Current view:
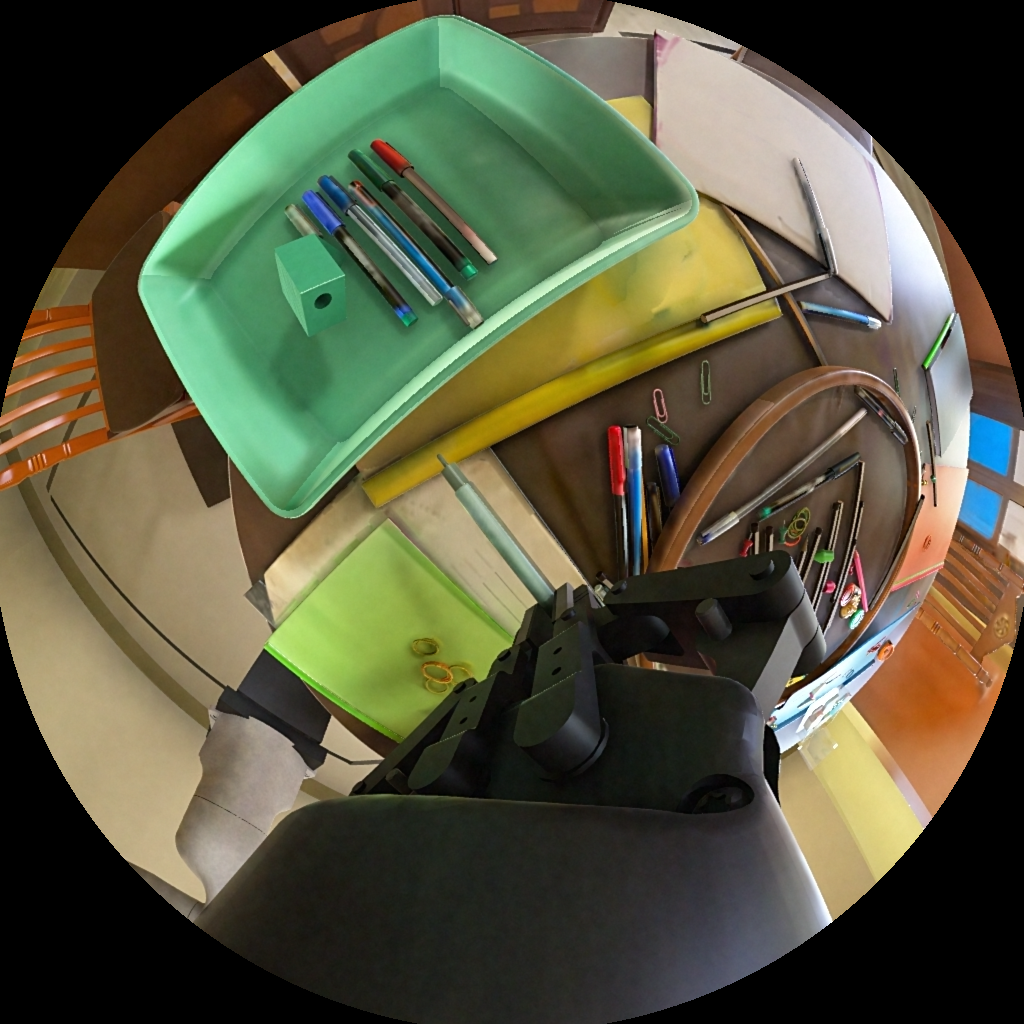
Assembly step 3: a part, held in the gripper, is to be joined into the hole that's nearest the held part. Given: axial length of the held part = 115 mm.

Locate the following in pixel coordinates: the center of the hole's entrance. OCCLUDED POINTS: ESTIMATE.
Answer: [323, 301]
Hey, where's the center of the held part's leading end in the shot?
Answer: [437, 454]
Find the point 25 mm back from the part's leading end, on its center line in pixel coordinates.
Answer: [472, 500]
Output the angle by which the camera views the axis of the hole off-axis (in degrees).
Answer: 47
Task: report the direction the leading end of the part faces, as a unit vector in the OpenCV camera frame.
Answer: [-0.61, -0.79, 0.02]
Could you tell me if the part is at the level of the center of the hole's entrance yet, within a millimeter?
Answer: No
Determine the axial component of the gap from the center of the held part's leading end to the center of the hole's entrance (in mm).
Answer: 101.5
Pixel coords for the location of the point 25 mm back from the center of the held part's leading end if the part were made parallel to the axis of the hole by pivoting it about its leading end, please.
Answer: [471, 501]
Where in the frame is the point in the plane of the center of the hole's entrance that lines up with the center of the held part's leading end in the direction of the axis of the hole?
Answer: [334, 305]
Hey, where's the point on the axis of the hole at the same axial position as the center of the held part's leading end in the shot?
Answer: [428, 455]
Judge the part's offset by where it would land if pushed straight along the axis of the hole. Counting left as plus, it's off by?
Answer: -3.6 mm
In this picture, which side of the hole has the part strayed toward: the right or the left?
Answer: It has strayed toward the right.
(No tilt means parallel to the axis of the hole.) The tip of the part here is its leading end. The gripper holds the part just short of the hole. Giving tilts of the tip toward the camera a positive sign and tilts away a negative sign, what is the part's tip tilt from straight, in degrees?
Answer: -3°
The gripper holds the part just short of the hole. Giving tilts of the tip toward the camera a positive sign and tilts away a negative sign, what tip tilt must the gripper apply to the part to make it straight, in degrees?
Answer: +3°
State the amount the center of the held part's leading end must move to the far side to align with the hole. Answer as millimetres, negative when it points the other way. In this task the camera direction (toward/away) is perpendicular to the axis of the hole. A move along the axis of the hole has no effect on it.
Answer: -7.9
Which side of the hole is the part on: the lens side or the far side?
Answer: the far side
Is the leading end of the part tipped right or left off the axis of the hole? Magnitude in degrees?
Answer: 1° left
